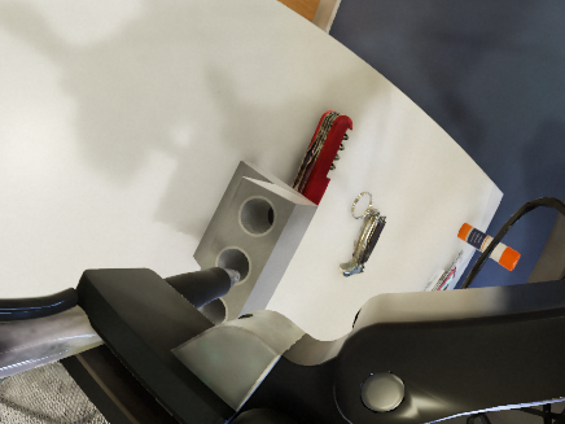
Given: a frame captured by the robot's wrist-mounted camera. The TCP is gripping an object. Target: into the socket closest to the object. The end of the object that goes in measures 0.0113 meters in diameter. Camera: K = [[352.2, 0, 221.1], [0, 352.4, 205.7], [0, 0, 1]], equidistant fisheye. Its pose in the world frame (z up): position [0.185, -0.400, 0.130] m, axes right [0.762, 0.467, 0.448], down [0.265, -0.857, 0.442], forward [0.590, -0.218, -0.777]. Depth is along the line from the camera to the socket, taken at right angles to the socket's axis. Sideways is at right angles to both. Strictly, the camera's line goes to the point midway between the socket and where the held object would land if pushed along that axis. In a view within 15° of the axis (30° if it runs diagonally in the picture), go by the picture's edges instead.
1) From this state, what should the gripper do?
Tilt the object's tail end 5° away from the camera, pivoting on its leading end. Move the object 4.1 mm up in the image. Then push it straight in.
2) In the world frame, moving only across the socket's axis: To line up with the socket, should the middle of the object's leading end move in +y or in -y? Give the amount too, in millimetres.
+y, 2.6 mm
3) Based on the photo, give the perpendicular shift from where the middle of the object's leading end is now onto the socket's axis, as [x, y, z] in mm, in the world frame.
[-1.5, 2.6, -2.8]
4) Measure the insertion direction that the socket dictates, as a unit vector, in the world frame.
[0.88, 0.00, -0.48]
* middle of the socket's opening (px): (233, 265)
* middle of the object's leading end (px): (235, 275)
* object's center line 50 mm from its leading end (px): (173, 296)
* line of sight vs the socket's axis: 27°
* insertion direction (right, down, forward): [0.46, 0.02, 0.89]
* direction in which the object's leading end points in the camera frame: [0.38, 0.06, 0.92]
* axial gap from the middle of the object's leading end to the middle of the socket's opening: 0.6 mm
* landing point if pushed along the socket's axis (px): (235, 275)
